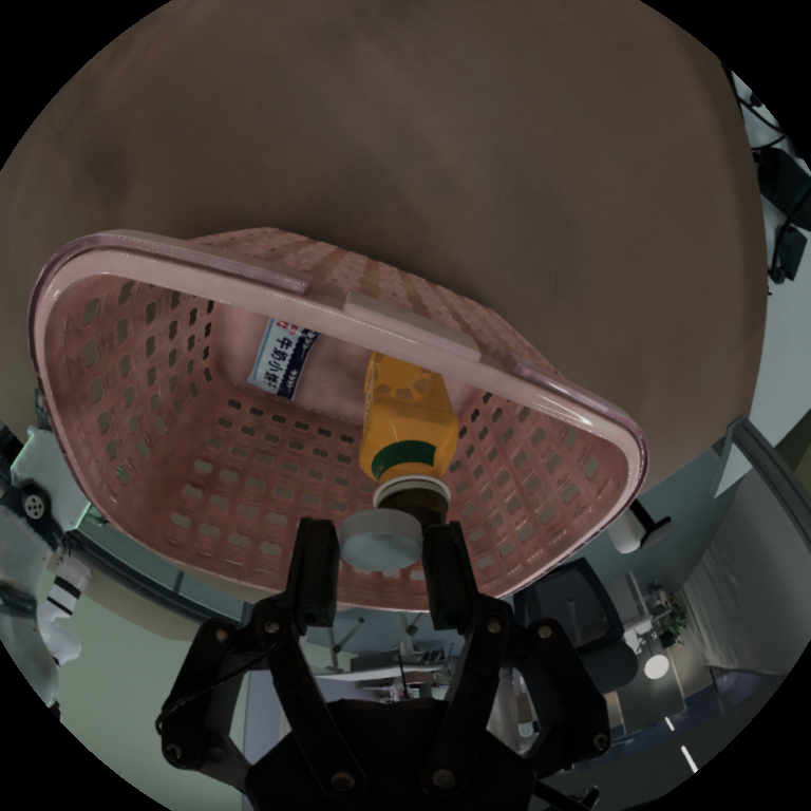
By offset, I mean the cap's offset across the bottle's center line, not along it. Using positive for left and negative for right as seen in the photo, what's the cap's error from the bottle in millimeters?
+16.6 mm

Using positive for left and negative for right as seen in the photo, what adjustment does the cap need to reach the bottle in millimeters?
-16.6 mm

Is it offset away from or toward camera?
Toward

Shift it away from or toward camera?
Away
